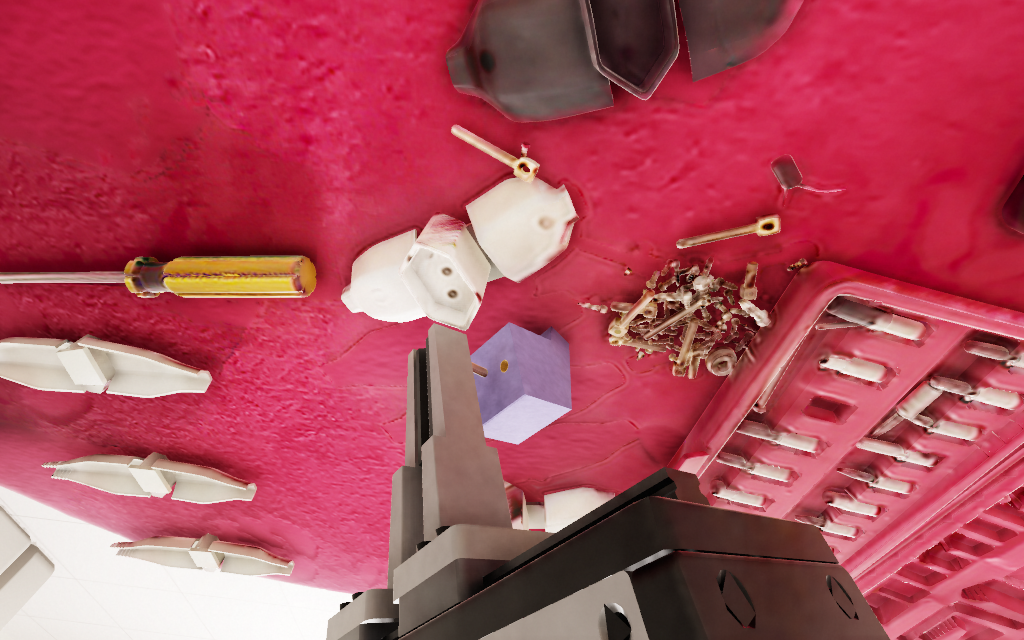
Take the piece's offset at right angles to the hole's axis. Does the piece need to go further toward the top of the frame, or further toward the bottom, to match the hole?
Further toward the top

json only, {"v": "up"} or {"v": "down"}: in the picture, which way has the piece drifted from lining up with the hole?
{"v": "down"}

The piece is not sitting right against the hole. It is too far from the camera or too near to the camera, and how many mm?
Too far from the camera, by 6.2 mm.
